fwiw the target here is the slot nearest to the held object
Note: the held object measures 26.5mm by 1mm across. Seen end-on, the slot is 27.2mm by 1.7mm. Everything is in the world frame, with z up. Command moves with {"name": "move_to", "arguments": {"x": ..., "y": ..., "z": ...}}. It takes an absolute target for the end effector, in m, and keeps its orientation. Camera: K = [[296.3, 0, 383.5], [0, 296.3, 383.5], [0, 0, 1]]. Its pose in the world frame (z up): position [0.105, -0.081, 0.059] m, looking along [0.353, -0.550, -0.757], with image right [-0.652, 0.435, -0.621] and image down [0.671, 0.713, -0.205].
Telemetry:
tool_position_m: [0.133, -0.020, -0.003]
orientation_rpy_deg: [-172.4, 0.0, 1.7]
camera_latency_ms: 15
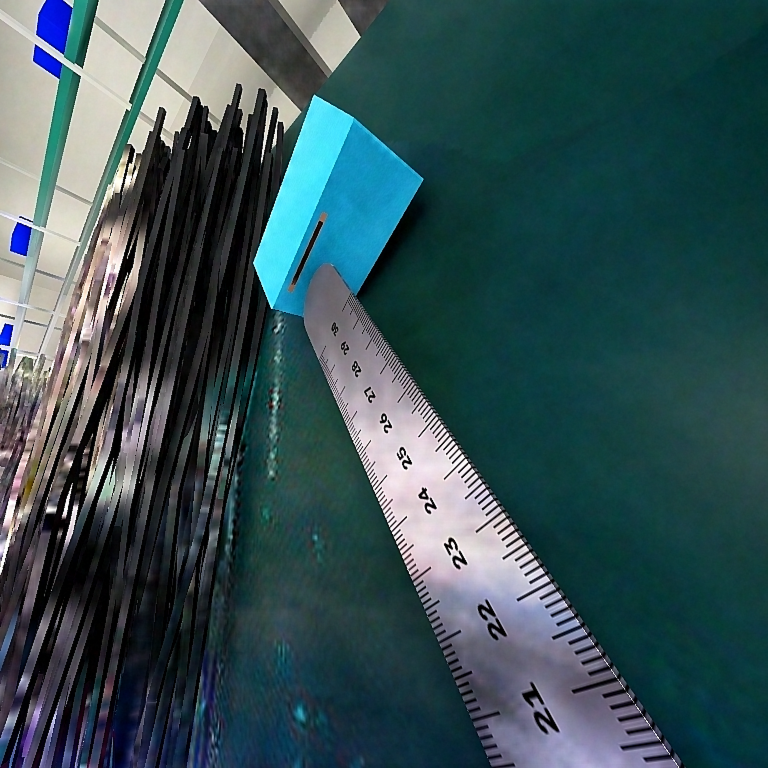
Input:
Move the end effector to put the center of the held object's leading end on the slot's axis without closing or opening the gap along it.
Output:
{"name": "move_to", "arguments": {"x": 0.127, "y": -0.020, "z": 0.001}}
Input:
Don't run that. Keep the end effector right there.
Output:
{"name": "move_to", "arguments": {"x": 0.133, "y": -0.020, "z": -0.003}}
